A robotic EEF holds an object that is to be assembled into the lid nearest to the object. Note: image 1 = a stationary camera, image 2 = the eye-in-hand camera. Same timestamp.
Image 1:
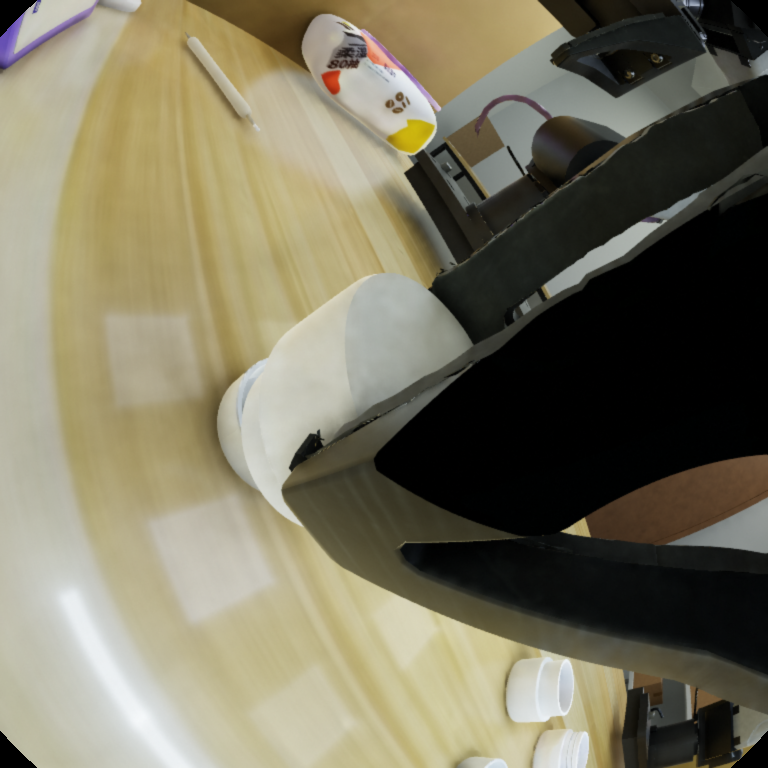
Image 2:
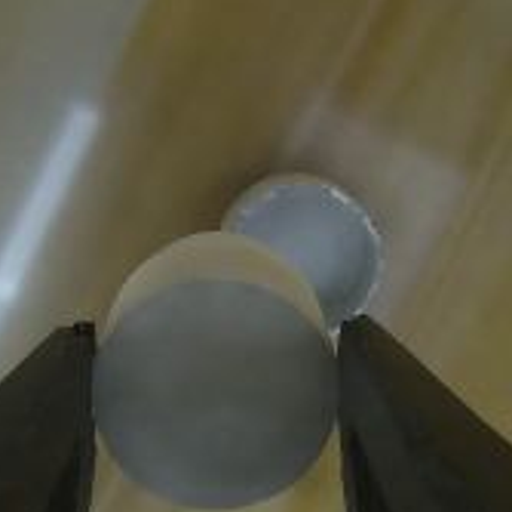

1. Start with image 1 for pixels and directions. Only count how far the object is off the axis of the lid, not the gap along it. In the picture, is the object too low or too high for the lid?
It's too low in the picture.
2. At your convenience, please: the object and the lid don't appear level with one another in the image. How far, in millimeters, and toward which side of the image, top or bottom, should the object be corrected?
Toward the top, 6 mm
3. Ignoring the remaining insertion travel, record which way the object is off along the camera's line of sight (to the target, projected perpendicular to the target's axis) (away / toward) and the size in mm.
Toward, 18 mm
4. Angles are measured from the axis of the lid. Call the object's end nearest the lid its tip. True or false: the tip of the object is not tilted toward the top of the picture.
False
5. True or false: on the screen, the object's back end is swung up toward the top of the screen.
False
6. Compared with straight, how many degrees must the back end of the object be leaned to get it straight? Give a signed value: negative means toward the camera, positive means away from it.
+3°
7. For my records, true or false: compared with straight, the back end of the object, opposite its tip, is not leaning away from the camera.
True
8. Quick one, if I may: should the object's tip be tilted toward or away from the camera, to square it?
Toward
